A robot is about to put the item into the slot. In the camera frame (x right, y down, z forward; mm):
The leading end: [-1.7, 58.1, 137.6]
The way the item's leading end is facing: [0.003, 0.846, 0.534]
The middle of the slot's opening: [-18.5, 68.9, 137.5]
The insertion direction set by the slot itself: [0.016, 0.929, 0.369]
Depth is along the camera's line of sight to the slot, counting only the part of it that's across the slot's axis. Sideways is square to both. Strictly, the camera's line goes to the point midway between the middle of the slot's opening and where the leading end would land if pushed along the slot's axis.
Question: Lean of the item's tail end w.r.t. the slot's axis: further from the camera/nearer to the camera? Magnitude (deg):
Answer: 11° nearer
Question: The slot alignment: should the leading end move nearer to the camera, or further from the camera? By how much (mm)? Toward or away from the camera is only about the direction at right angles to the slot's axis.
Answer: 2.1 mm nearer
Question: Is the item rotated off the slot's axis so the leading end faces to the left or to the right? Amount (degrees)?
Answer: 1° right
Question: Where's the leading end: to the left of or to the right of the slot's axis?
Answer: Right
